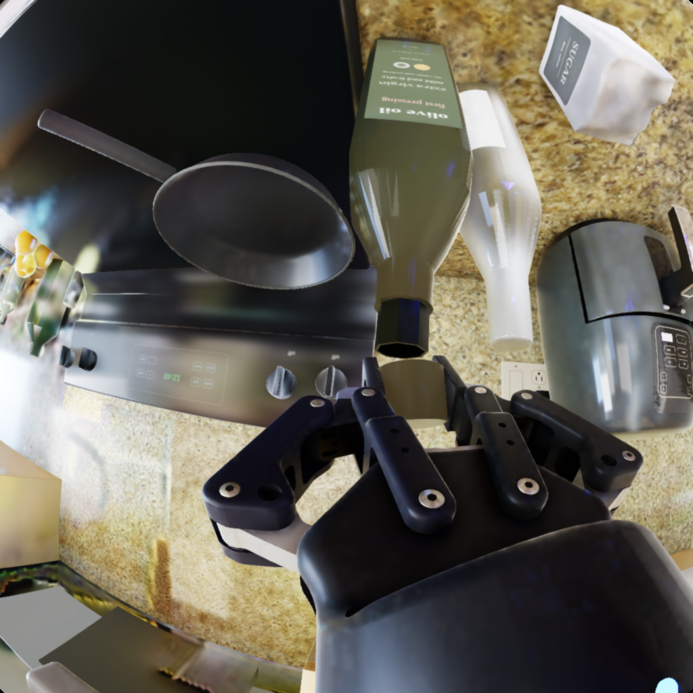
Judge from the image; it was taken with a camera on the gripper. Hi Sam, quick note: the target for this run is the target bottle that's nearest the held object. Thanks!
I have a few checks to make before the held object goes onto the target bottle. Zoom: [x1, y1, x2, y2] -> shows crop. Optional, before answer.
[330, 310, 480, 460]
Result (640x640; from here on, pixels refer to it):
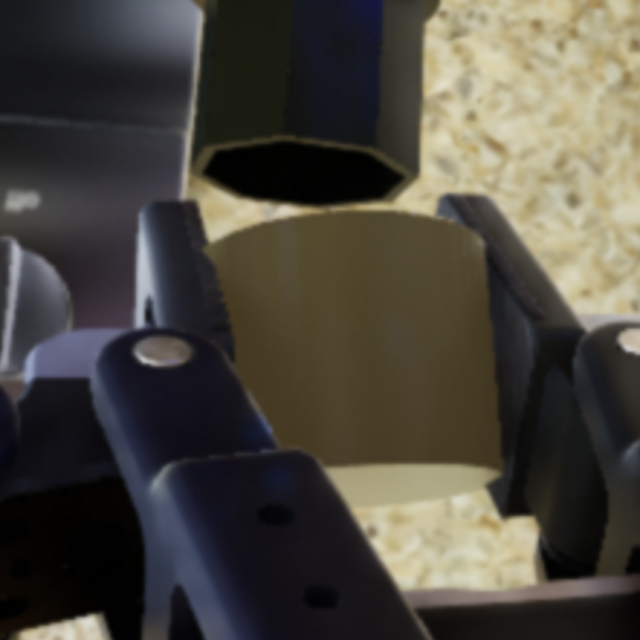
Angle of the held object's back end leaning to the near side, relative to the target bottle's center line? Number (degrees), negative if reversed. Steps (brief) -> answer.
If it were straight, the held object would be seen about 75° from end-on
It's seen about 73° from end-on
Its back end leans 75 - 73 = 2° to the near side, so its leading end points to the far side
Final answer: 2
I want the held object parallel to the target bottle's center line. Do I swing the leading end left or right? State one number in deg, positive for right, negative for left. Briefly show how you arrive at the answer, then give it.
Leading end at (337, 256)
20 mm back along its center line: (348, 438)
If it were straight, that would be at (323, 439)
The difference has a component of 24.9 px right
At about 9.51 px/mm, that's 24.9 / 9.51 = 2.6 mm
Its back end leans asin(2.6 / 20) = 7° that way, so its leading end points left
Final answer: 7
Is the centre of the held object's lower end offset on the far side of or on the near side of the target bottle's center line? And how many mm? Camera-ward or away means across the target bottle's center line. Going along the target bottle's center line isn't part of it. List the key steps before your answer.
Leading end at (337, 256), target bottle at (302, 175)
Gap along the axis ≈ 10.7 mm
Pushed straight on, it lands at (343, 163)
Its miss has a component of 14.7 px to the near side
Scale that way ≈ 2.81 px/mm
Offset = 14.7 / 2.81 = 5.2 mm
Final answer: Near side, 5.2 mm
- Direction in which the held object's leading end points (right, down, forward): [-0.01, -0.93, 0.37]
